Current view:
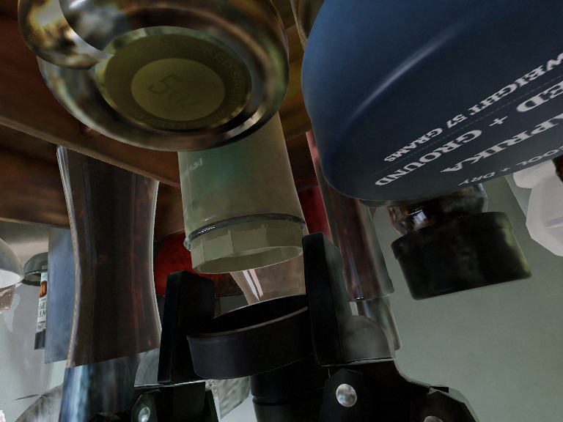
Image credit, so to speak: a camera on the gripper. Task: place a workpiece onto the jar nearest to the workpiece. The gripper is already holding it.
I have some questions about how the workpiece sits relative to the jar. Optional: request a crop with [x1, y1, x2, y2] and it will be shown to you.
[160, 170, 380, 390]
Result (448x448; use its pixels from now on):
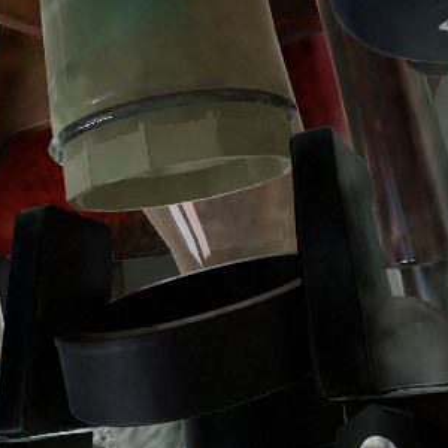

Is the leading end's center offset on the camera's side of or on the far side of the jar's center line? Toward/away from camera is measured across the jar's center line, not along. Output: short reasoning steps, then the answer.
Leading end at (201, 288), jar at (185, 186)
Gap along the axis ≈ 19.1 mm
Pushed straight on, it lands at (184, 180)
Its miss has a component of 5.9 px towards the camera
Scale that way ≈ 0.95 px/mm
Offset = 5.9 / 0.95 = 6.2 mm
Answer: Camera's side

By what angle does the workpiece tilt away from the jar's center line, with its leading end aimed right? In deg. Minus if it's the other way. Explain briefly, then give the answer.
Leading end at (201, 288)
10 mm back along its center line: (215, 347)
If it were straight, that would be at (211, 349)
The difference has a component of 4.3 px right
At about 5.94 px/mm, that's 4.3 / 5.94 = 0.7 mm
Its rear end leans asin(0.7 / 10) = 4° that way, so its leading end points left
Answer: -4

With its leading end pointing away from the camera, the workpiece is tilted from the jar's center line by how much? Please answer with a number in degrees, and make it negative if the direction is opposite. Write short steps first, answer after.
If it were straight, the workpiece would be seen about 89° from end-on
It's seen about 99° from end-on
Its rear end leans 99 - 89 = 10° away from the camera, so its leading end points towards the camera
Answer: -10
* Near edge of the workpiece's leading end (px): (208, 317)
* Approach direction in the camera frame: [-0.19, -0.93, 0.31]
